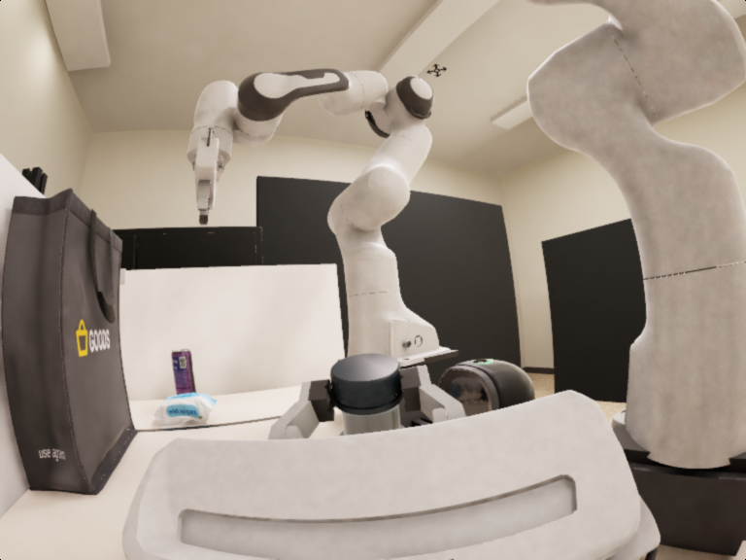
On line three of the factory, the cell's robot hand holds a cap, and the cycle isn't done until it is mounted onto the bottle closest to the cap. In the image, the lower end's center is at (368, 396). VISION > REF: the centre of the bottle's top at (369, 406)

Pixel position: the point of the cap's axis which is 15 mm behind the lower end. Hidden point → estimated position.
(365, 372)
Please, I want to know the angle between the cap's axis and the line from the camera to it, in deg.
60 degrees
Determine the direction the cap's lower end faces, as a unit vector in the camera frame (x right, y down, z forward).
[0.09, 0.98, 0.16]
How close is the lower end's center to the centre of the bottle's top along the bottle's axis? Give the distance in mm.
6.4 mm
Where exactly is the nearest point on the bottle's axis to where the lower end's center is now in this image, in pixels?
(368, 396)
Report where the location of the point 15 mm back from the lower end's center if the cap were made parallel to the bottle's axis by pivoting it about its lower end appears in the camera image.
(365, 370)
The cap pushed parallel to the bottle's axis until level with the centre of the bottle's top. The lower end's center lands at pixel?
(369, 407)
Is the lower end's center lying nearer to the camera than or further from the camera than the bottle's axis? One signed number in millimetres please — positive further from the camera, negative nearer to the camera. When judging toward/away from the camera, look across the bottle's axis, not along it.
-0.3
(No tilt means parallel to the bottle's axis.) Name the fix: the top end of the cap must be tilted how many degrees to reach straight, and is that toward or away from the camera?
15 degrees away from the camera
